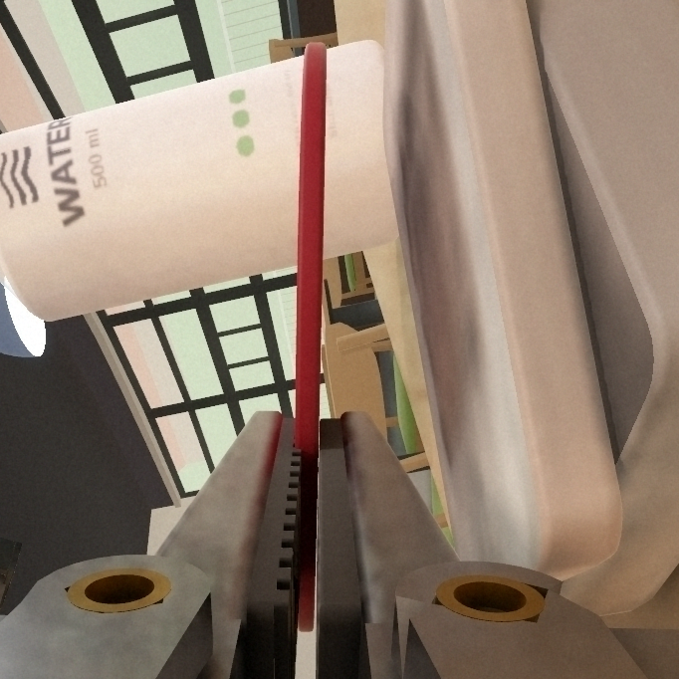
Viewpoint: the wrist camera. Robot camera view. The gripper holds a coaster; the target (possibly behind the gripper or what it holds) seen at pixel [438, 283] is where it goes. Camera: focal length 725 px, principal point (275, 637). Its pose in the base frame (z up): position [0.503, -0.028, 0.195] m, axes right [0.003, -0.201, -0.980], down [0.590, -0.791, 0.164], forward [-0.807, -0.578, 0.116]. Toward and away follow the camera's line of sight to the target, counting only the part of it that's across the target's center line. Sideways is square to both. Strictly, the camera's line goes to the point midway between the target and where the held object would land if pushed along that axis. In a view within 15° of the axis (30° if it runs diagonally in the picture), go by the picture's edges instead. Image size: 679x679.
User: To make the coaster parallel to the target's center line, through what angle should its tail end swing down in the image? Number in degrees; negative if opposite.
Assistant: 11
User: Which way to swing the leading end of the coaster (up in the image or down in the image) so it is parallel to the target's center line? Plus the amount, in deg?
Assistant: 11° up
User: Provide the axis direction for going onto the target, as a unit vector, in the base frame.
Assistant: [0.00, 0.00, -1.00]
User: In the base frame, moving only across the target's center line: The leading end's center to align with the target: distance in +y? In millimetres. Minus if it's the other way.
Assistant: 15
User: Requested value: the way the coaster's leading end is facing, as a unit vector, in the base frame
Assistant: [0.05, -0.19, -0.98]
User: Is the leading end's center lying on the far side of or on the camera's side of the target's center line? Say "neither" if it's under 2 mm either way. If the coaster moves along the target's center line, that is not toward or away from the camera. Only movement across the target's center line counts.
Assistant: far side
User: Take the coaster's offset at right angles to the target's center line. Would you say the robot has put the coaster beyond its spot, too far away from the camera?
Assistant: Yes
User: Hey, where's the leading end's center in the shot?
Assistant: (319, 374)
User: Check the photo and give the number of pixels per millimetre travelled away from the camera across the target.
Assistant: 1.2
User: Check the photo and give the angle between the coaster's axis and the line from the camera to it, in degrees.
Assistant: 90
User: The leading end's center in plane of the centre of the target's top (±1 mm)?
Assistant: no
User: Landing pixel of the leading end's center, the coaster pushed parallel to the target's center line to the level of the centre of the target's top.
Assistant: (425, 352)
